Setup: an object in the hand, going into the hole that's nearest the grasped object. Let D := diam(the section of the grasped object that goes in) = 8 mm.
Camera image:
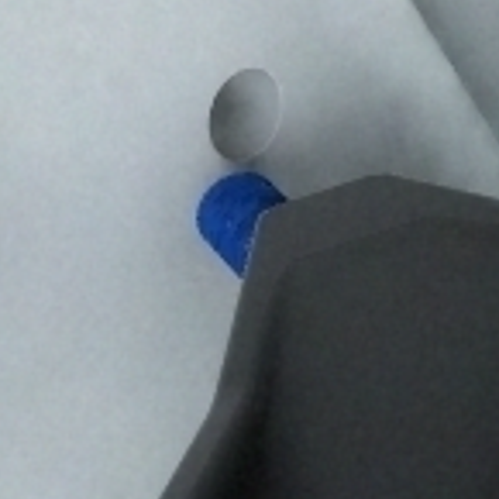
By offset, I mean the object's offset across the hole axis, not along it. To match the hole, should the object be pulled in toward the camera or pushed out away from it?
Pushed out
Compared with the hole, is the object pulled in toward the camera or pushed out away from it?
Pulled in
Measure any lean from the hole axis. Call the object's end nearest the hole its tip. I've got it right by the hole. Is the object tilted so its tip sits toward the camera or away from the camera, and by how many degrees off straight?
Tip away from the camera, 10.9°
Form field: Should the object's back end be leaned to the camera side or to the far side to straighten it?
The back end should be leaned 10.9° to the far side.
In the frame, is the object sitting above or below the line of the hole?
Below
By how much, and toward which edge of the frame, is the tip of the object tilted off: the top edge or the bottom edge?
12.8° toward the top edge
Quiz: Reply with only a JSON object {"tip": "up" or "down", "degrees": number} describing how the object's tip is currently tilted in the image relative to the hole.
{"tip": "up", "degrees": 12.8}
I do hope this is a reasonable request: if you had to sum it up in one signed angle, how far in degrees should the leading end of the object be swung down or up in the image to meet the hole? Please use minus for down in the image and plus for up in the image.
-12.8°
